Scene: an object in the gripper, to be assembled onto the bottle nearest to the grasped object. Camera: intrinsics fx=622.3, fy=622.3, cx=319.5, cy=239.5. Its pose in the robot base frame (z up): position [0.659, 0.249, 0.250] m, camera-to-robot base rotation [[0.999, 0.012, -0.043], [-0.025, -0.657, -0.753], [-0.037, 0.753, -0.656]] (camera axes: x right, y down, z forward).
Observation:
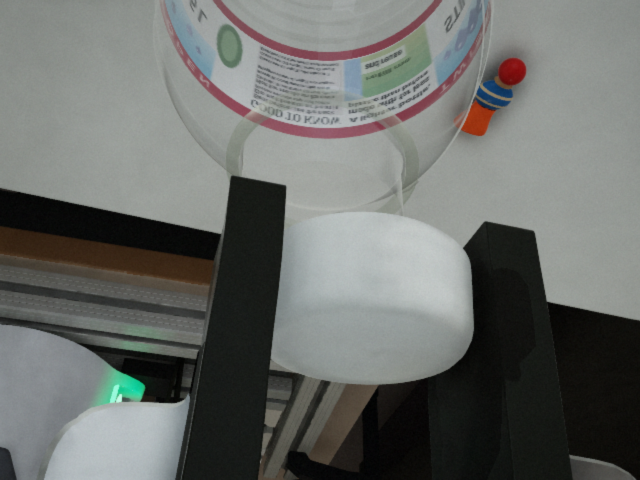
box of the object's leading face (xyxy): [259, 209, 470, 316]
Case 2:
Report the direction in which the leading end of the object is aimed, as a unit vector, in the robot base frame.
[0.03, 0.14, -0.99]
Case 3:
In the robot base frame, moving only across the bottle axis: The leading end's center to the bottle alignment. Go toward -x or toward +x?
-x
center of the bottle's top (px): (319, 224)
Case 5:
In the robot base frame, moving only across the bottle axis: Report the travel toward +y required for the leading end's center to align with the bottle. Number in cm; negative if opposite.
+0.6
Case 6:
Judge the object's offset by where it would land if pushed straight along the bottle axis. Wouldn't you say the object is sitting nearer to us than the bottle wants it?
No
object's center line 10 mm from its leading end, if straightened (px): (364, 333)
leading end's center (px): (363, 270)
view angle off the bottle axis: 48°
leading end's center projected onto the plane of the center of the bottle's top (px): (363, 251)
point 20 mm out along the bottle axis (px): (312, 355)
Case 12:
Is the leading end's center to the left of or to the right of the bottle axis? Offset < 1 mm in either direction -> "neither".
right
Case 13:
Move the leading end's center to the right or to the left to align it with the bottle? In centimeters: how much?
left, 0.6 cm
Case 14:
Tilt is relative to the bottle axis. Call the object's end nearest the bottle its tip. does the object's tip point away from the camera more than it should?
no
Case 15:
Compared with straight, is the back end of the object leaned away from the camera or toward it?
Away from the camera
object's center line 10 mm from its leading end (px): (361, 338)
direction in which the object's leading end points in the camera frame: [0.06, -0.84, 0.54]
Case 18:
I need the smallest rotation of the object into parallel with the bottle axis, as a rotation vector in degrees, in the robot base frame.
[-8, 1, 0]
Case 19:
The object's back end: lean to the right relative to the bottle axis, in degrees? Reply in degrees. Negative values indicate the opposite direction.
-1
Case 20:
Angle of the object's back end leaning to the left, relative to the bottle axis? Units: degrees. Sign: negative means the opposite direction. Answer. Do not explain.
+1
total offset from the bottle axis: 0.8 cm
